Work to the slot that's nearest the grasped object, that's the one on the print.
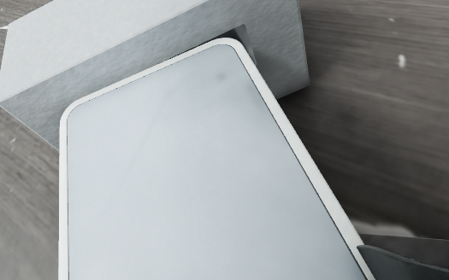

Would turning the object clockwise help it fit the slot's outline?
No.

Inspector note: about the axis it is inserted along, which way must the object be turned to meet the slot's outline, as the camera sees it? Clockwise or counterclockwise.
counterclockwise

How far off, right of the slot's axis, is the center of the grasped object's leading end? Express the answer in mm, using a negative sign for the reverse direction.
-4

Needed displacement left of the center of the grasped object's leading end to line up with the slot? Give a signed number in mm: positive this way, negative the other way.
-4

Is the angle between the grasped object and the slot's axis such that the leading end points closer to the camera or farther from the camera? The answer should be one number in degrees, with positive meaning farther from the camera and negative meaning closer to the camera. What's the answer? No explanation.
0

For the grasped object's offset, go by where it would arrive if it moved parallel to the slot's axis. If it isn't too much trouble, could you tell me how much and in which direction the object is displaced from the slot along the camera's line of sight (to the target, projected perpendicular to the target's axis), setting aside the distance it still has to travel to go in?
2 mm toward the camera

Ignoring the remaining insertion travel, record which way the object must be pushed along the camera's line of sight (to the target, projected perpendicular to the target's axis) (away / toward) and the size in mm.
Away, 2 mm
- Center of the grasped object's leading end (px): (154, 87)
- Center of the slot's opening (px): (164, 86)
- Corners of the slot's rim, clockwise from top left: (67, 106), (244, 23), (257, 66), (99, 137)
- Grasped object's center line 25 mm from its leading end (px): (168, 140)
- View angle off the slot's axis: 47°
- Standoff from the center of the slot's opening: 1 mm
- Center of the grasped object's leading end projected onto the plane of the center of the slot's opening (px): (153, 86)
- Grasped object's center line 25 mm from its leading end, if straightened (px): (169, 141)
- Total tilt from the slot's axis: 1°
